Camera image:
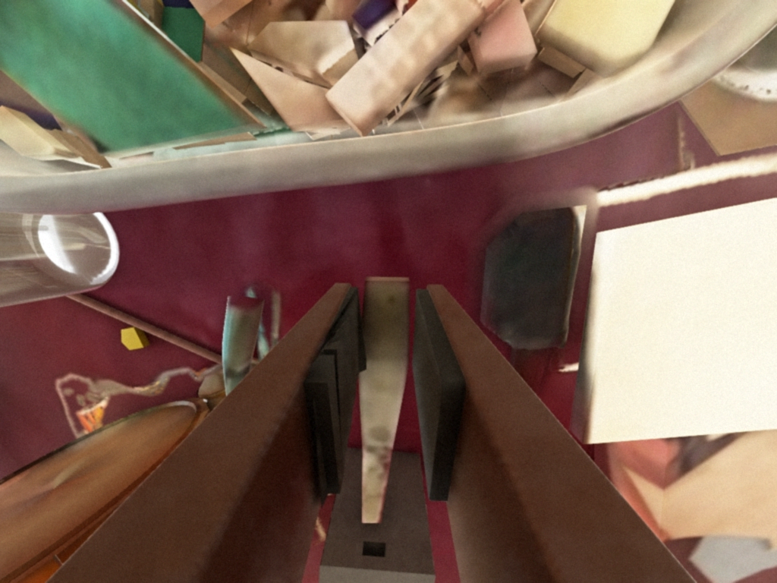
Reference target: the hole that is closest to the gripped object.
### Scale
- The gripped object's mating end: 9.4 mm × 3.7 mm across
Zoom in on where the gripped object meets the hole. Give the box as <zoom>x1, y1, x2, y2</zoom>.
<zoom>310, 443, 450, 583</zoom>
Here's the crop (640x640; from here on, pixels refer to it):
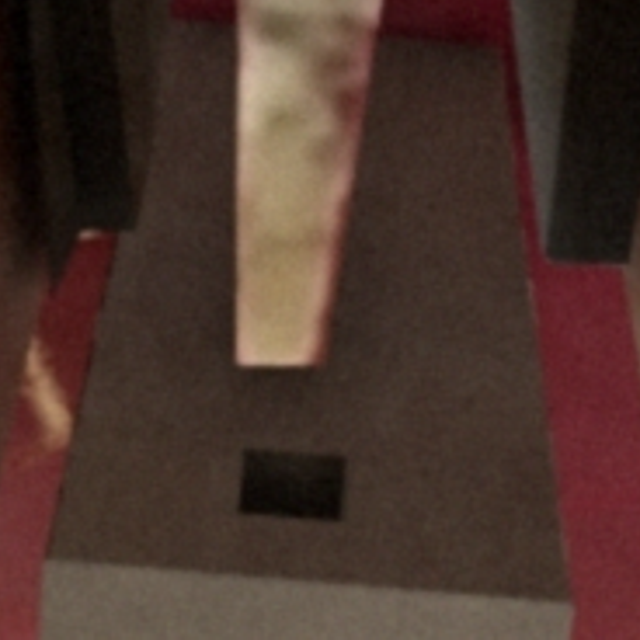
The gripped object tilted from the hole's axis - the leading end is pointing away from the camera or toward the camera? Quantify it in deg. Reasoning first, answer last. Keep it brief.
Leading end at x=281, y=341
30 mm back along its center line: x=294, y=146
If it were straight, that would be at x=305, y=100
The difference has a component of 45.1 px toward the camera
At about 10.52 px/mm, that's 45.1 / 10.52 = 4.3 mm
Its rear end leans asin(4.3 / 30) = 8° that way, so its leading end points away from the camera
Final answer: Away, 8°
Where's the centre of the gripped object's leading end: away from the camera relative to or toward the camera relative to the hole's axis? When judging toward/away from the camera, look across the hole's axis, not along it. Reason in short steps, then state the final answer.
Leading end at x=281, y=341, hole at x=293, y=484
Gap along the axis ≈ 14.4 mm
Pushed straight in, it lands at x=271, y=447
Its miss has a component of 33.2 px away from the camera
Scale that way ≈ 12.65 px/mm
Offset = 33.2 / 12.65 = 2.6 mm
Final answer: Away
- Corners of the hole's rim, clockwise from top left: x=243, y=448, x=347, y=456, x=346, y=522, x=237, y=513
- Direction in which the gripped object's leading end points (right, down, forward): [-0.06, 0.94, 0.35]
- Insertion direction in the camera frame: [-0.09, 0.97, 0.21]
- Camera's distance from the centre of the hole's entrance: 16.0 cm
